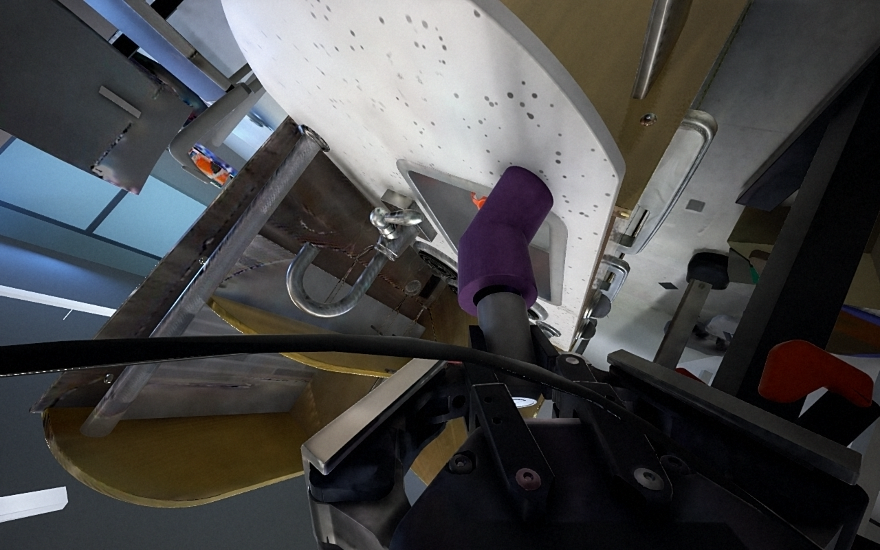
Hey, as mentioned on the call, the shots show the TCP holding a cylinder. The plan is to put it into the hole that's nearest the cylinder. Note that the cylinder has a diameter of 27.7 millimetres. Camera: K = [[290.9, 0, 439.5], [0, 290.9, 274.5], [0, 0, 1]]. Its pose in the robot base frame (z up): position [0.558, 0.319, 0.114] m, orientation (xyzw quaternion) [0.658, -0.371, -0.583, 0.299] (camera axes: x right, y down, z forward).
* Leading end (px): (500,302)
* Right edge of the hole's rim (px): (521,297)
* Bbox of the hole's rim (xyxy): [472, 284, 521, 312]

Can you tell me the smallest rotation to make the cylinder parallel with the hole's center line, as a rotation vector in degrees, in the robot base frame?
[-1, 3, 3]

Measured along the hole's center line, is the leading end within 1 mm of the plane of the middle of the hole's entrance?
No
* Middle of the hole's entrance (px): (497,299)
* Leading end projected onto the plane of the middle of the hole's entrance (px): (500,297)

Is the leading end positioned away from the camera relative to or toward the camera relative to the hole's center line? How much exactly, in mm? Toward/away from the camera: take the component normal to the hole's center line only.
Toward, 1.8 mm
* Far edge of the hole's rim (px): (498,312)

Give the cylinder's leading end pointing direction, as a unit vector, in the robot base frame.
[-0.46, 0.45, -0.76]

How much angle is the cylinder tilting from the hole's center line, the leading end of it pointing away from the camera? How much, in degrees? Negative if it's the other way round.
-4

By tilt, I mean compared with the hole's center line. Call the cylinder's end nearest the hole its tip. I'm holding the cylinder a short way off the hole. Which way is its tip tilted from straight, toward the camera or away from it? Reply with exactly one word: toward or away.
toward
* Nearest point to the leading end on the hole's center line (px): (497,304)

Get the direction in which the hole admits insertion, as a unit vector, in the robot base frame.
[-0.52, 0.41, -0.75]
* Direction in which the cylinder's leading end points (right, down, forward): [0.01, -0.81, 0.58]
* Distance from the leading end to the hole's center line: 2.6 mm
